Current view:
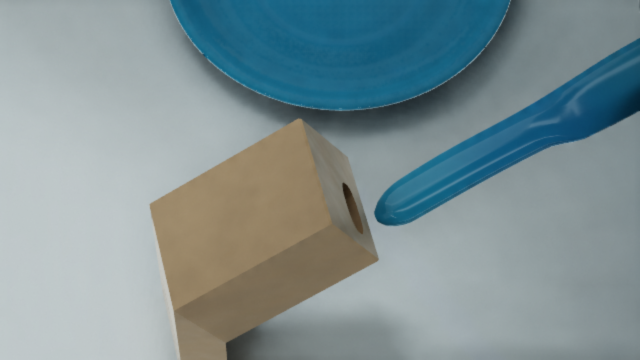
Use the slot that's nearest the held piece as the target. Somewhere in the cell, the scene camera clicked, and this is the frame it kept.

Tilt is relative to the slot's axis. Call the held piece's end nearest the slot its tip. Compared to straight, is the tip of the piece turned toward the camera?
No

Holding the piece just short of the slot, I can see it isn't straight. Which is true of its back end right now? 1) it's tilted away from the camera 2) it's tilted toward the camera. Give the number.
2

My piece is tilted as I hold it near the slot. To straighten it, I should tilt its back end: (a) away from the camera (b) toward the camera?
a

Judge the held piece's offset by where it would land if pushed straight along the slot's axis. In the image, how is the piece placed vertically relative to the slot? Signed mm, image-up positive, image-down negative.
-4.5 mm

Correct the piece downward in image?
No

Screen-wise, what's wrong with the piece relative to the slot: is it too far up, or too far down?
It's too far down on the screen.

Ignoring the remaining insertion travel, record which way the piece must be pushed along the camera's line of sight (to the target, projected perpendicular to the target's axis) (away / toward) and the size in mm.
Toward, 7.6 mm

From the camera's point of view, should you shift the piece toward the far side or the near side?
The near side
